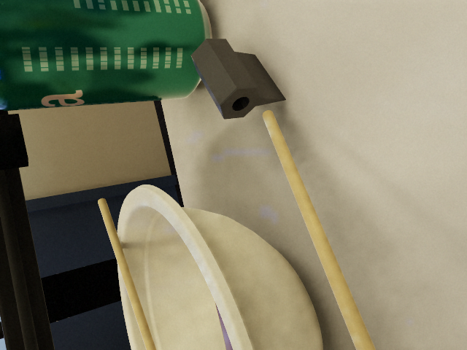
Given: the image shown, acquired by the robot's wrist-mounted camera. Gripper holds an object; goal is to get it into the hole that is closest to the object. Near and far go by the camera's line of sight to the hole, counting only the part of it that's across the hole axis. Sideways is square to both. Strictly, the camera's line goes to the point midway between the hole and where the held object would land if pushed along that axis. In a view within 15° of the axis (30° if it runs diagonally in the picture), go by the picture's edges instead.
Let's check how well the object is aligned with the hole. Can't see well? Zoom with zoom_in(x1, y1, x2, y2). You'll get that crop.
zoom_in(210, 60, 310, 160)
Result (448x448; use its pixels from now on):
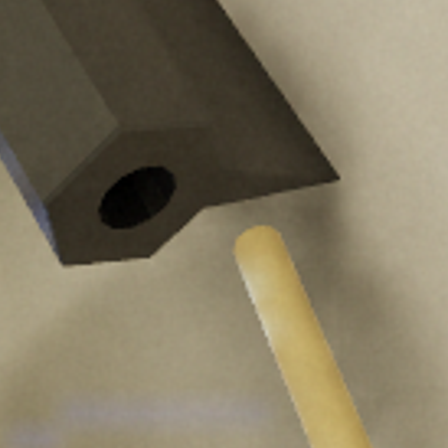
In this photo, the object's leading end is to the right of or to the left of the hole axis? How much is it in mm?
7 mm right
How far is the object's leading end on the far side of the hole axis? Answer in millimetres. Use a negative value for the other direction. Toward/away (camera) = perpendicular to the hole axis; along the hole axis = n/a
6
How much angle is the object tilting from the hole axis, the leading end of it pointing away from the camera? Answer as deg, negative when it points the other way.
15
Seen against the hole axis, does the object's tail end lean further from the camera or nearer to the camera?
Nearer
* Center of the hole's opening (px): (137, 198)
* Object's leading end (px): (256, 242)
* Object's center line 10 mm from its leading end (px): (286, 314)
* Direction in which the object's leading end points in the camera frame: [-0.21, -0.73, 0.65]
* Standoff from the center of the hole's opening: 7 mm
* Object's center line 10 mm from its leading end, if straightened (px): (308, 323)
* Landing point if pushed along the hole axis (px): (220, 188)
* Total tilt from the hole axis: 17 deg
